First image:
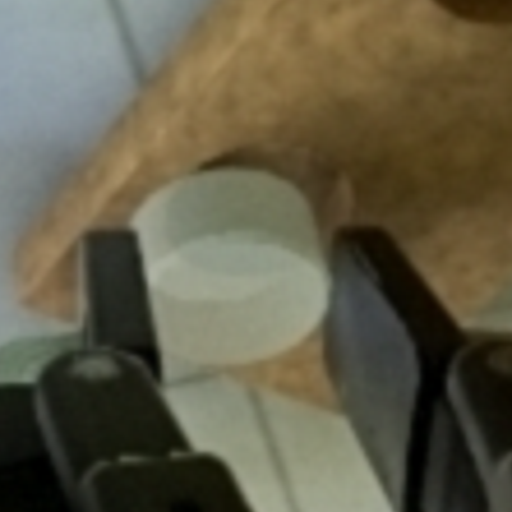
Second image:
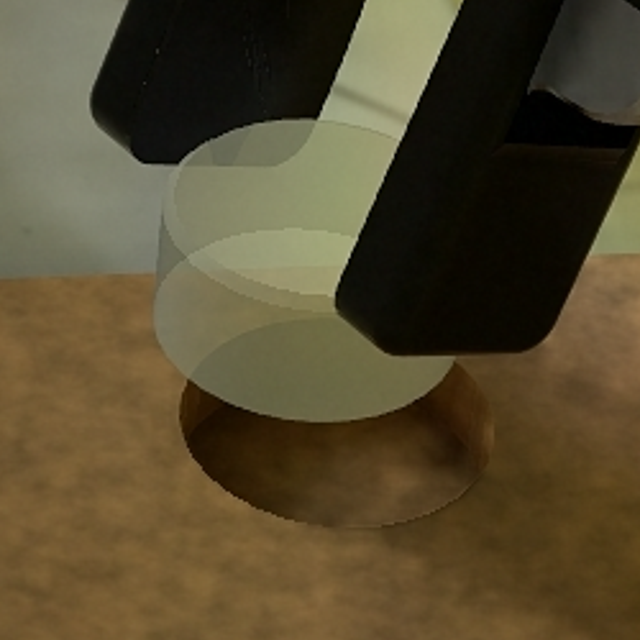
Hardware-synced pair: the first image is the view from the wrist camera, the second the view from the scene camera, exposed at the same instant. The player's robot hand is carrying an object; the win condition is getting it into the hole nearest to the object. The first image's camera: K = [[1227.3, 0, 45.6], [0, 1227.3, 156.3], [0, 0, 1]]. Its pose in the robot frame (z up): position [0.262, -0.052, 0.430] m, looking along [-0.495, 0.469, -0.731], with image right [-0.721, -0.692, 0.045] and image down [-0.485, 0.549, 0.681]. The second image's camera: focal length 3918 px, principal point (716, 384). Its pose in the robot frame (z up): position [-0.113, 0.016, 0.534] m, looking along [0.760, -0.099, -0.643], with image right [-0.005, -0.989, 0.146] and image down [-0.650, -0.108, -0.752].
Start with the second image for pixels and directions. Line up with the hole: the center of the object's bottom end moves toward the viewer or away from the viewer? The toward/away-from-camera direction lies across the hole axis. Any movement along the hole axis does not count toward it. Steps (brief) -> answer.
The second image: leading end at (307, 322), hole at (337, 419)
The first image: leading end at (220, 238), hole at (258, 214)
Let g be the gap along the axis, d the offset away from the second image's camera, and s the offset to the right in the second image
s ≈ -3.6 mm
In the second image it looks 8.2 mm out along the axis: 0.75 g + 0.66 d = 8.2
In the first image it looks 2.2 mm out along the axis: 0.73 g - 0.59 d - 0.34 s = 2.2
Solving: g = 5.9 mm, d = 5.7 mm
So: Toward

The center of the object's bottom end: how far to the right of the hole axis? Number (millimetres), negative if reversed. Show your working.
Leading end at (307, 322), hole at (337, 419)
Gap along the axis ≈ 5.9 mm
Pushed straight in, it lands at (301, 373)
Its miss has a component of 40.8 px to the left
Scale that way ≈ 11.37 px/mm
Offset = 40.8 / 11.37 = 3.6 mm
So: -3.6

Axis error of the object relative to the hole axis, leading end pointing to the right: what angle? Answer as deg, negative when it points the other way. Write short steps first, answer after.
Leading end at (307, 322)
10 mm back along its center line: (317, 232)
If it were straight, that would be at (316, 234)
The difference has a component of 0.8 px to the right
At about 11.64 px/mm, that's 0.8 / 11.64 = 0.1 mm
Its back end leans asin(0.1 / 10) = 1° that way, so its leading end points to the left
So: -1
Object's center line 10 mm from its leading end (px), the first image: (230, 290)
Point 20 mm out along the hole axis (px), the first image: (283, 320)
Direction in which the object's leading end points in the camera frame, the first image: [-0.03, -0.66, 0.75]
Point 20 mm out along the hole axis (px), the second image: (357, 243)
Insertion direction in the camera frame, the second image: [-0.15, 0.75, 0.64]
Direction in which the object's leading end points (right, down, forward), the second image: [-0.15, 0.77, 0.62]
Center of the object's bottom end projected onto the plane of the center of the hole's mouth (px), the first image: (214, 208)
